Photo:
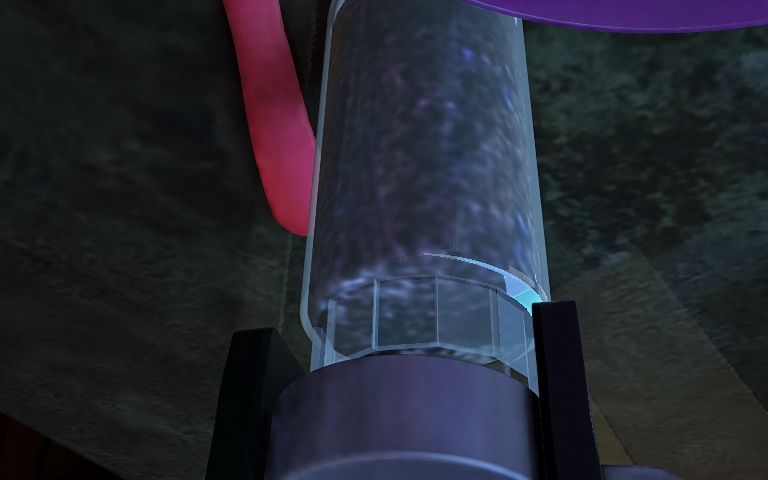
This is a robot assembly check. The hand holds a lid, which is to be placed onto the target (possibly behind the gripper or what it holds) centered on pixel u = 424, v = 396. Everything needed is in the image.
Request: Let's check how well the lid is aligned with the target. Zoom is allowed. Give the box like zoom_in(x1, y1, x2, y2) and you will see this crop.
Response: zoom_in(210, 40, 650, 480)
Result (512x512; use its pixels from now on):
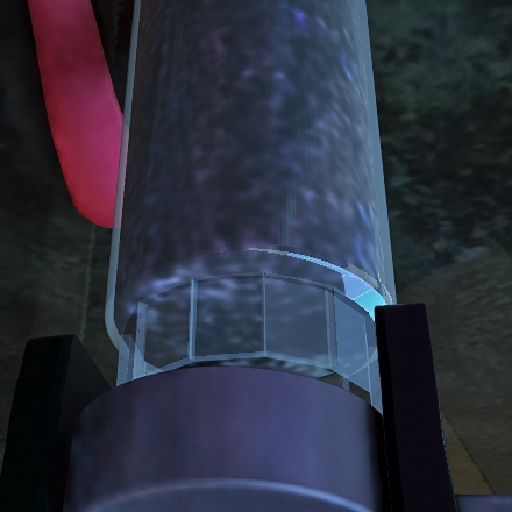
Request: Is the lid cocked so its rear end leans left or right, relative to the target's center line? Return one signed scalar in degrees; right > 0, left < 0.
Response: -1
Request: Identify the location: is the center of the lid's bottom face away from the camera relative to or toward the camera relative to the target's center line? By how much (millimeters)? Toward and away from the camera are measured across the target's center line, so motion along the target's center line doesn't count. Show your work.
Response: Leading end at [232, 447], target at [249, 415]
Gap along the axis ≈ 4.8 mm
Pushed straight on, it lands at [233, 413]
Its miss has a component of 1.2 px toward the camera
Scale that way ≈ 3.05 px/mm
Offset = 1.2 / 3.05 = 0.4 mm
=> toward, 0.4 mm
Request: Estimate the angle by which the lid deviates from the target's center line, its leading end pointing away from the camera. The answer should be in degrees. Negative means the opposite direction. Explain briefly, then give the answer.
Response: If it were straight, the lid would be seen about 68° from end-on
It's seen about 64° from end-on
Its rear end leans 68 - 64 = 4° toward the camera, so its leading end points away from the camera
=> 4
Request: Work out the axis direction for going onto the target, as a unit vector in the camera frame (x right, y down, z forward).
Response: [0.03, -0.82, 0.57]
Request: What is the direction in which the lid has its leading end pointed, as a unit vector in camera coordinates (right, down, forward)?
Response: [0.04, -0.78, 0.62]
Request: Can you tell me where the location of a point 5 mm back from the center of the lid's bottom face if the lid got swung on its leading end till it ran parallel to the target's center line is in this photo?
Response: [232, 483]
